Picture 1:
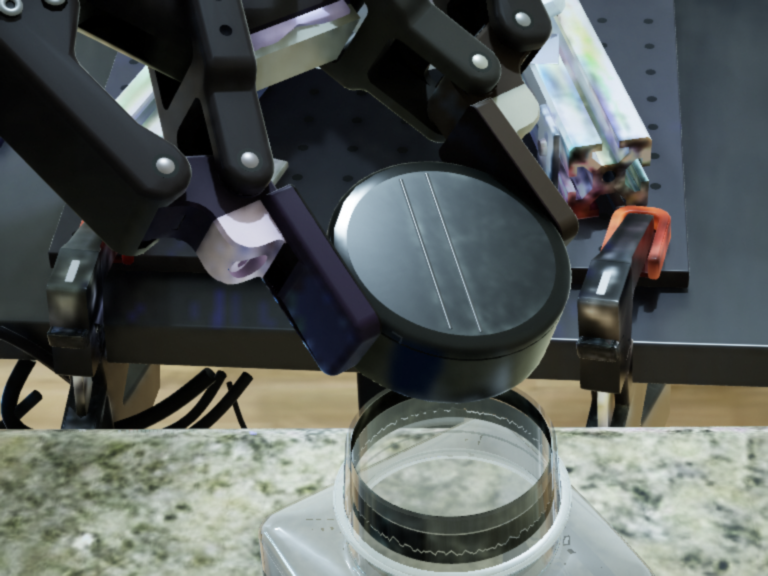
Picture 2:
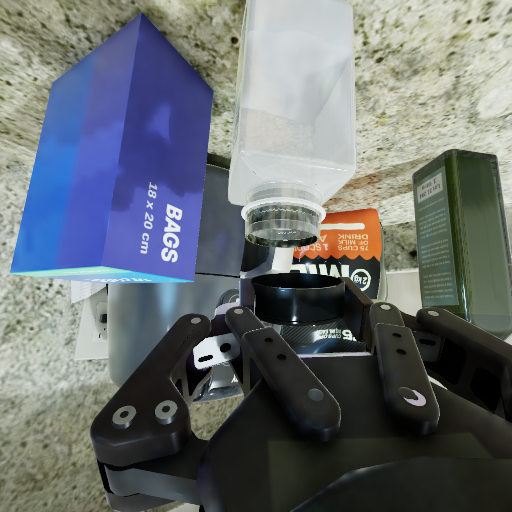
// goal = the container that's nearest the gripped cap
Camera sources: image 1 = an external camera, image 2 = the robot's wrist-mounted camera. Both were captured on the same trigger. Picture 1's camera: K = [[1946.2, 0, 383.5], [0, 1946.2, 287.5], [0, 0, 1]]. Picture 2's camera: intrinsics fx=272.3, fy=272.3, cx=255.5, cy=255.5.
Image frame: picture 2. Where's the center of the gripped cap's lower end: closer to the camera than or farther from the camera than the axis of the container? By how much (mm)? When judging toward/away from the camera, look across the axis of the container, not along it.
12.6 mm closer
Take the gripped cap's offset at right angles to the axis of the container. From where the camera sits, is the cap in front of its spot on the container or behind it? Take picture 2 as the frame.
in front
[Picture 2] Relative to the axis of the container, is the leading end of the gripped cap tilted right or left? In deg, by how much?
1° left
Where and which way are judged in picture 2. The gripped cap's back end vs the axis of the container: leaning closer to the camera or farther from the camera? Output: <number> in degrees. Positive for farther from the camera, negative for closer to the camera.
17
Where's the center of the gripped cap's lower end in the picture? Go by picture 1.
[432, 306]
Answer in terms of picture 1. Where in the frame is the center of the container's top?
[450, 443]
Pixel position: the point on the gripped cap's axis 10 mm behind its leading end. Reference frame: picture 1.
[442, 278]
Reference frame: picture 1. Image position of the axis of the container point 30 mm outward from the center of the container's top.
[448, 344]
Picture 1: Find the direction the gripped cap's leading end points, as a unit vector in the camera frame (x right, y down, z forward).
[-0.20, 0.63, 0.75]
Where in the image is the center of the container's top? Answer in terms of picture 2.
[282, 239]
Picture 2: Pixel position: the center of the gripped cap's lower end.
[296, 279]
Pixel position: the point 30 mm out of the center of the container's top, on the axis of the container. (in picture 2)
[280, 284]
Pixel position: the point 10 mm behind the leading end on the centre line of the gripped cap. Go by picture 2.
[296, 296]
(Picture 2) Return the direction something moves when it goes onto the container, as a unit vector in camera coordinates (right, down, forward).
[0.05, -0.98, 0.21]
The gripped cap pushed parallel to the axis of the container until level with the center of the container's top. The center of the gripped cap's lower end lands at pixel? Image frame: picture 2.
[297, 233]
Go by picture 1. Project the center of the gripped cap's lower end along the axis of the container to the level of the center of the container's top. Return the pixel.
[435, 397]
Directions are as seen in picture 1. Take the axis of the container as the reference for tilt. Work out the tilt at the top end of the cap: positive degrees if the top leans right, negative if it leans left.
+14°
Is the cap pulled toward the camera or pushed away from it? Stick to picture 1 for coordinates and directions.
pushed
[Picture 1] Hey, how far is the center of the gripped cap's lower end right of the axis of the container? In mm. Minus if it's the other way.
-3.2
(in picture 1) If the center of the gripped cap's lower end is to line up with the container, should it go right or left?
Right
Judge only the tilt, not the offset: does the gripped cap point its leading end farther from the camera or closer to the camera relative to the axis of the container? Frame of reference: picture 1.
Farther
